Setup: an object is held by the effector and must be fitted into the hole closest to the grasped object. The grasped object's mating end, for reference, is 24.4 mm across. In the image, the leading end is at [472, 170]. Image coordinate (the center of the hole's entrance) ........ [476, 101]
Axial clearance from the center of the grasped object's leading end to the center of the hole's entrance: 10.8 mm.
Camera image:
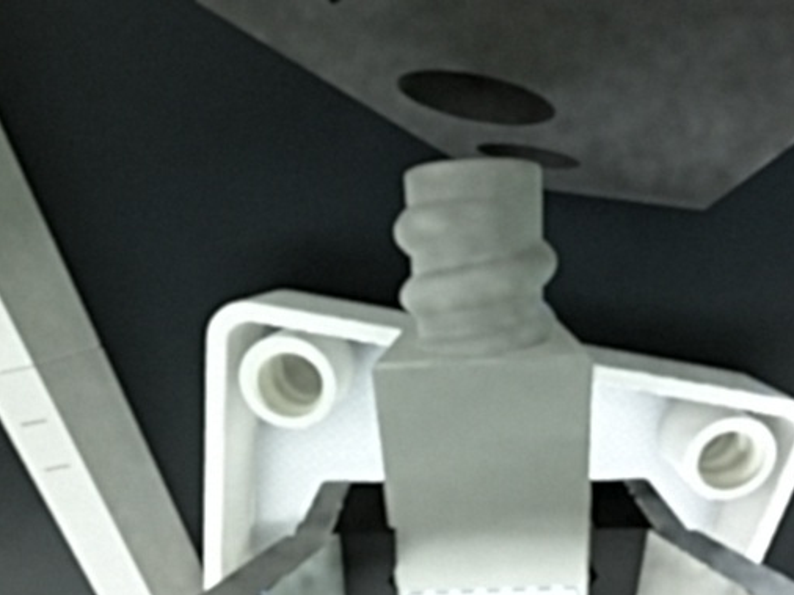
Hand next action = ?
Tilt the object's back end 12° left, pivoting on its leading end. Move the object 0.9 mm left and 7.8 mm farther from the camera. Then guide it straight in.
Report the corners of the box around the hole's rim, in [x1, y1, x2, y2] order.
[395, 69, 555, 125]
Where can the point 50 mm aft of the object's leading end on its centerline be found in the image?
[486, 472]
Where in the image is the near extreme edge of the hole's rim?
[479, 74]
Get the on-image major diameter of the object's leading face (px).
136 px
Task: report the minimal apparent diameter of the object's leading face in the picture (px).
21 px
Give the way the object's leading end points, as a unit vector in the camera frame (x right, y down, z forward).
[-0.05, -0.96, -0.29]
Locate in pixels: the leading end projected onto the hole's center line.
[465, 175]
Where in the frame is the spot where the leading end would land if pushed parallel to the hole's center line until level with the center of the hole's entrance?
[484, 87]
